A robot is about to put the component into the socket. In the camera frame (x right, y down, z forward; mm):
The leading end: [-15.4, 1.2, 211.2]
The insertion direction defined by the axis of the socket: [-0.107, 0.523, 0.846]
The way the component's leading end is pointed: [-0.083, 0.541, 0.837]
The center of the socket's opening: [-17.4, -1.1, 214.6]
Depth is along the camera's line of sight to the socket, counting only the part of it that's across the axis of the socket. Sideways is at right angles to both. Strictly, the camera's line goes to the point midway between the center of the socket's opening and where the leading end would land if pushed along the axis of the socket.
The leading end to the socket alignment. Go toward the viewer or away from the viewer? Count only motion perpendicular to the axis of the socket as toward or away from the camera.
Away
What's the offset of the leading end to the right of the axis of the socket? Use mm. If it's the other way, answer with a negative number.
1.9
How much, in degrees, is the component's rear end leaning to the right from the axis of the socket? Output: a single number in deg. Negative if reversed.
-1
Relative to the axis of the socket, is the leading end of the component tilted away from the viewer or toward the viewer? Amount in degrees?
1° toward
